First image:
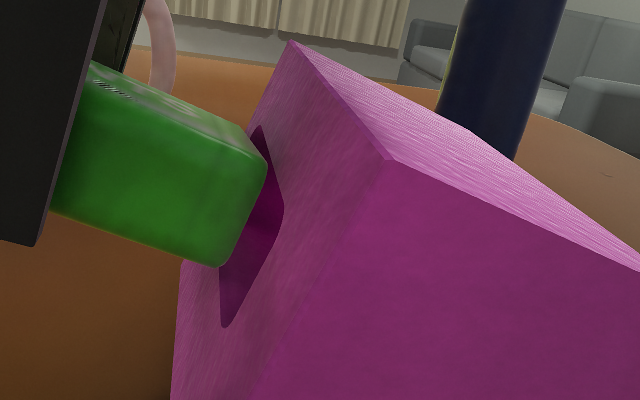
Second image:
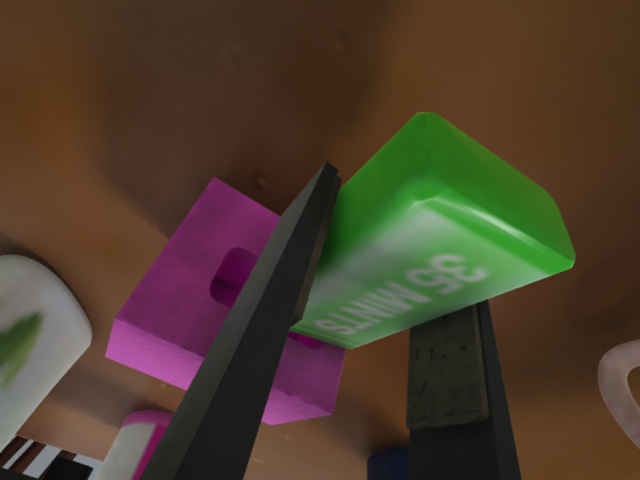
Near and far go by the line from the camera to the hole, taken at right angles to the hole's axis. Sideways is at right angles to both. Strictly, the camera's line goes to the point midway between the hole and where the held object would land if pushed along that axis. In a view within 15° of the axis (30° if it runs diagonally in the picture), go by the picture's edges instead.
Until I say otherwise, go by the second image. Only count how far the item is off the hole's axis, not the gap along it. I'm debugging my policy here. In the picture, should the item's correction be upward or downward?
Upward
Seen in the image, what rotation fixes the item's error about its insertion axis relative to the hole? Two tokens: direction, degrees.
clockwise 10
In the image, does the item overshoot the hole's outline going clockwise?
No.
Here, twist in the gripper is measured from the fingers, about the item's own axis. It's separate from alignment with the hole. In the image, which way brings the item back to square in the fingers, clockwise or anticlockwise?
clockwise
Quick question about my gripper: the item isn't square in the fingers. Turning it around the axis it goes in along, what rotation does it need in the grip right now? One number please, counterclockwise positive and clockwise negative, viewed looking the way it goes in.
-10°
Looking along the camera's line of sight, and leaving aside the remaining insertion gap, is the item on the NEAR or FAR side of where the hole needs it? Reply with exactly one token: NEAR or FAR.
FAR
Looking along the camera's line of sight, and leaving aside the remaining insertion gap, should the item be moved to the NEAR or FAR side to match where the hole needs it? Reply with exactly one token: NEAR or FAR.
NEAR
